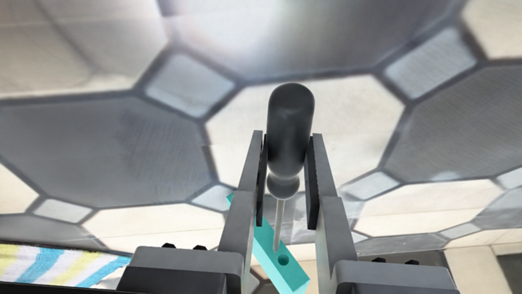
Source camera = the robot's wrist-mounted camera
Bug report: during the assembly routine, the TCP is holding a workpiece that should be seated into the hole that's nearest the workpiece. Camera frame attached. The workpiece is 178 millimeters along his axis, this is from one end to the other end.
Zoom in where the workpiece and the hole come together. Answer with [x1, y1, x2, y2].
[230, 194, 330, 294]
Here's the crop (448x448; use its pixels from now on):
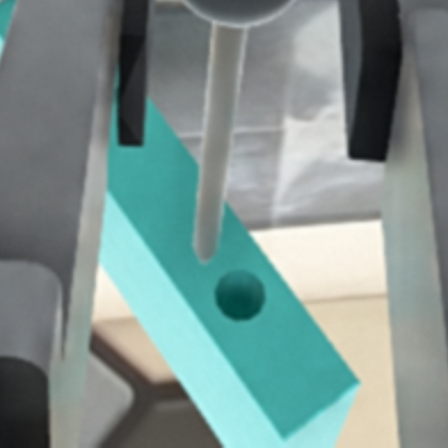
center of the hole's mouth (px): (240, 295)
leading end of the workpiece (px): (204, 260)
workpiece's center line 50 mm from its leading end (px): (216, 152)
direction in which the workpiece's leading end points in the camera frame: [0.00, 0.57, 0.82]
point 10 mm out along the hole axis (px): (242, 277)
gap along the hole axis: 1.07 cm
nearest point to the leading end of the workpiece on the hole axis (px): (242, 276)
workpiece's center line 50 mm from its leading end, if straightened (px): (212, 153)
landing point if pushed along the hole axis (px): (202, 279)
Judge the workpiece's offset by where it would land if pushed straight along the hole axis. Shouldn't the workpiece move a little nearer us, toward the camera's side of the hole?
Yes
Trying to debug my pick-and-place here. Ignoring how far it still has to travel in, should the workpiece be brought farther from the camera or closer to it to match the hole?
Closer
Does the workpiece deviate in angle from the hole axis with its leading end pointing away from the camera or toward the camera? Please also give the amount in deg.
0°
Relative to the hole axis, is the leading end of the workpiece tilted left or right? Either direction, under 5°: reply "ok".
ok
